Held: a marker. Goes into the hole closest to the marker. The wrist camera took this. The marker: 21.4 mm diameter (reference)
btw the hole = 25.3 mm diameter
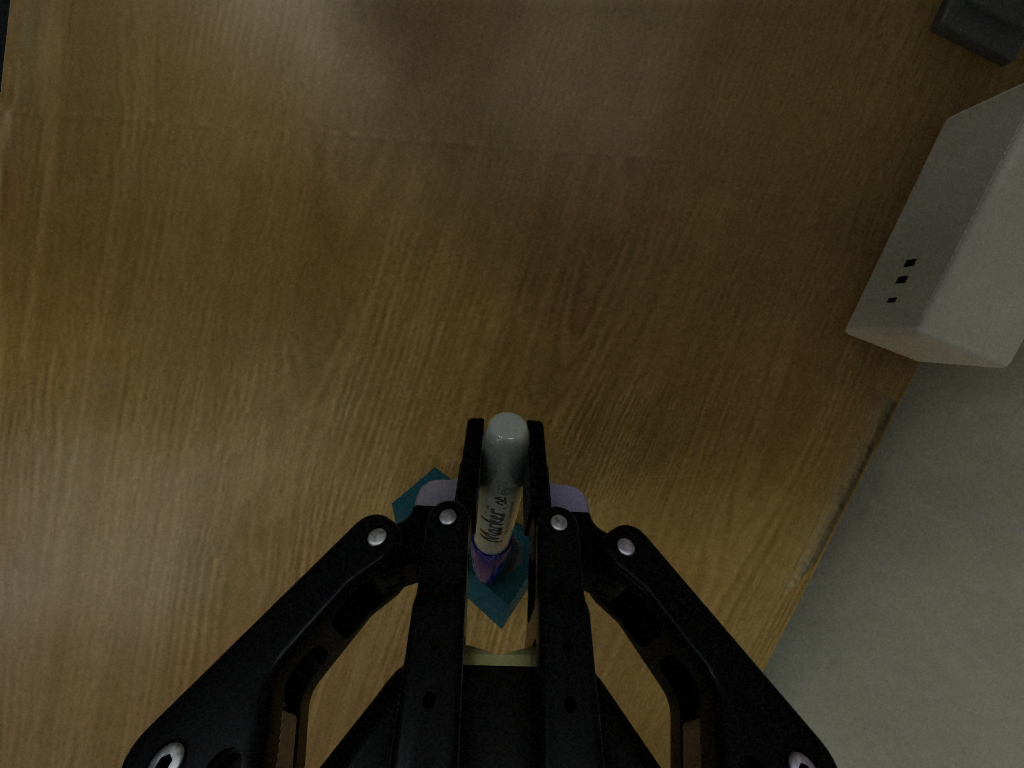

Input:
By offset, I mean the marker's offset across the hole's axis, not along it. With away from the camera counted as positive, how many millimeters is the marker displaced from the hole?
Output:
-14 mm
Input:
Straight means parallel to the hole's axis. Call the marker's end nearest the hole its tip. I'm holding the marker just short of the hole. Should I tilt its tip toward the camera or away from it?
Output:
Toward the camera.
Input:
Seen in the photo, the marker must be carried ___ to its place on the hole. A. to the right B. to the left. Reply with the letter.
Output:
A
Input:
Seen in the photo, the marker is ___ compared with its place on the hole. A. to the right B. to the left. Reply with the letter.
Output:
B
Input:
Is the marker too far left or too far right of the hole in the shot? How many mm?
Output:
Left, 5 mm
